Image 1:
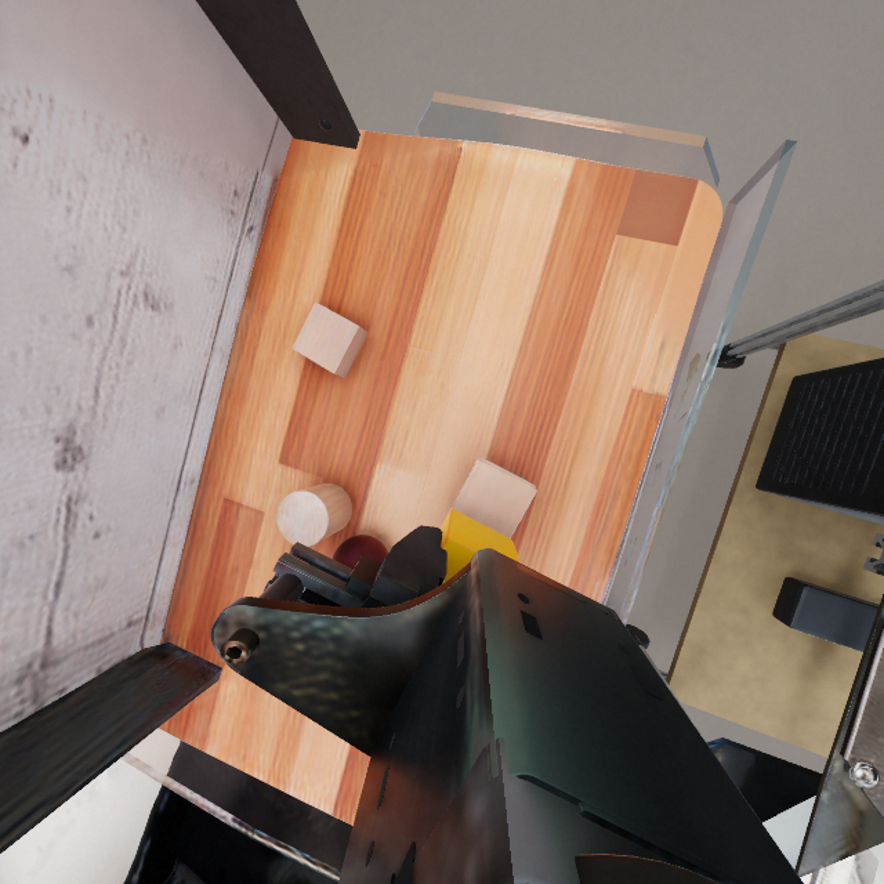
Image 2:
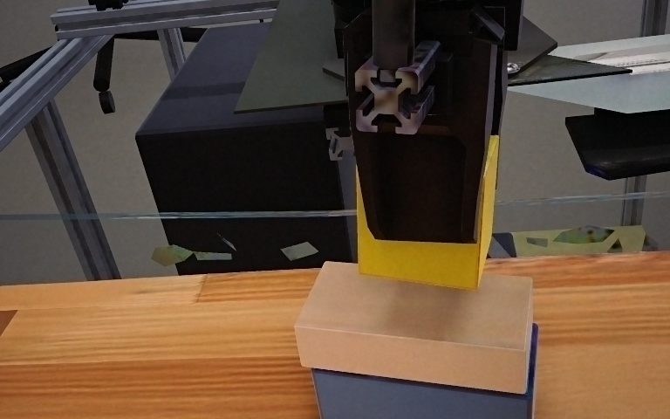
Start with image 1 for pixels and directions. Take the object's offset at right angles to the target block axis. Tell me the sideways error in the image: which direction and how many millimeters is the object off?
Left, 1.0 mm
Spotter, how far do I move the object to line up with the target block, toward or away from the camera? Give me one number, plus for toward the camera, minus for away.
+4.4 mm
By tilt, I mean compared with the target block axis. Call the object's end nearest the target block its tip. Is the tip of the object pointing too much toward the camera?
Yes
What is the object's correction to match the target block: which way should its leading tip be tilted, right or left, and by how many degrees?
Right, 8.5 degrees
